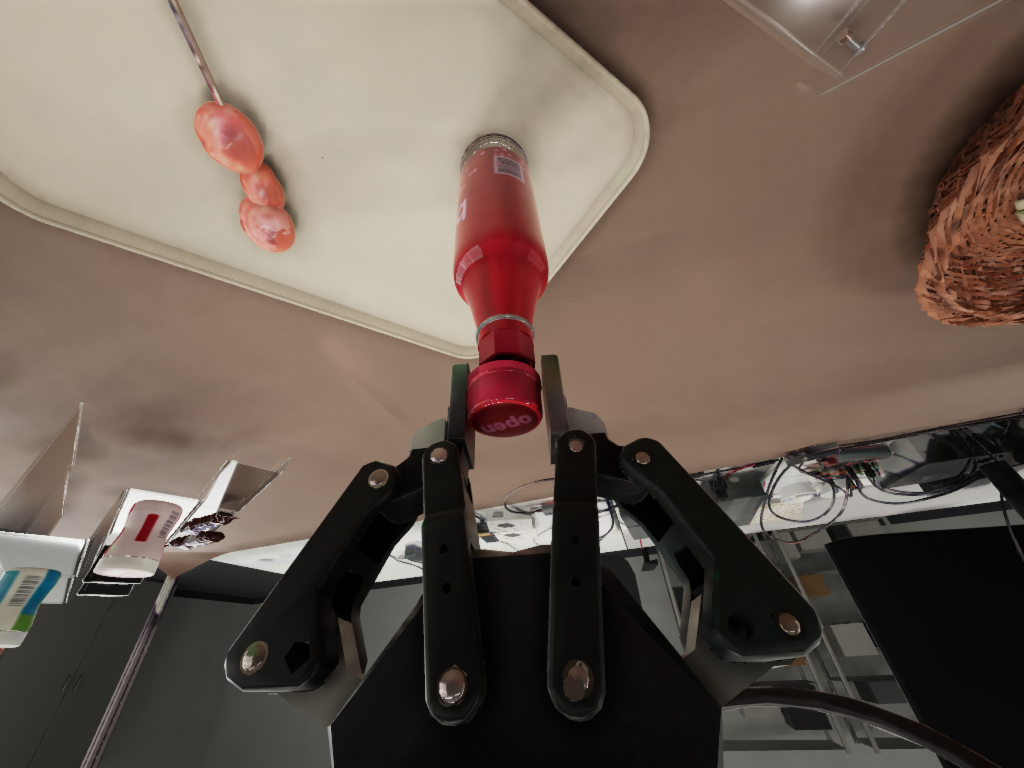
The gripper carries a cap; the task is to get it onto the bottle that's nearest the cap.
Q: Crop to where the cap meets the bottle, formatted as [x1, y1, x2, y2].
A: [450, 330, 560, 440]
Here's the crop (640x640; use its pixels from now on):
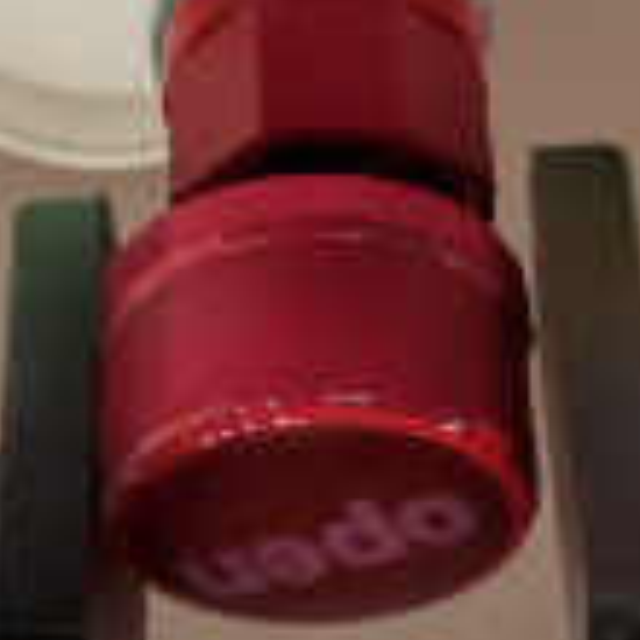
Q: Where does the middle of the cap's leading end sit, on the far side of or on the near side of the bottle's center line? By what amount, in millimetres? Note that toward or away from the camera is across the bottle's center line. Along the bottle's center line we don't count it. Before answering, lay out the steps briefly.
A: Leading end at (313, 312), bottle at (334, 235)
Gap along the axis ≈ 7.1 mm
Pushed straight on, it lands at (309, 231)
Its miss has a component of 4.9 px to the near side
Scale that way ≈ 8.98 px/mm
Offset = 4.9 / 8.98 = 0.5 mm
Answer: Near side, 0.5 mm
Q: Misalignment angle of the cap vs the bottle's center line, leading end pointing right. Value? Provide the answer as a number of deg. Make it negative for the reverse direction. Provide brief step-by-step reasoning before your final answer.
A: Leading end at (313, 312)
10 mm back along its center line: (317, 435)
If it were straight, that would be at (320, 435)
The difference has a component of 2.8 px left
At about 15.35 px/mm, that's 2.8 / 15.35 = 0.2 mm
Its rear end leans asin(0.2 / 10) = 1° that way, so its leading end points right
Answer: 1
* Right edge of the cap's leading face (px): (528, 302)
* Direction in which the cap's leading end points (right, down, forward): [-0.04, -0.80, 0.59]
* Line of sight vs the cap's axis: 53 degrees
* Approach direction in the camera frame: [-0.06, -0.80, 0.60]
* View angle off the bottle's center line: 51 degrees
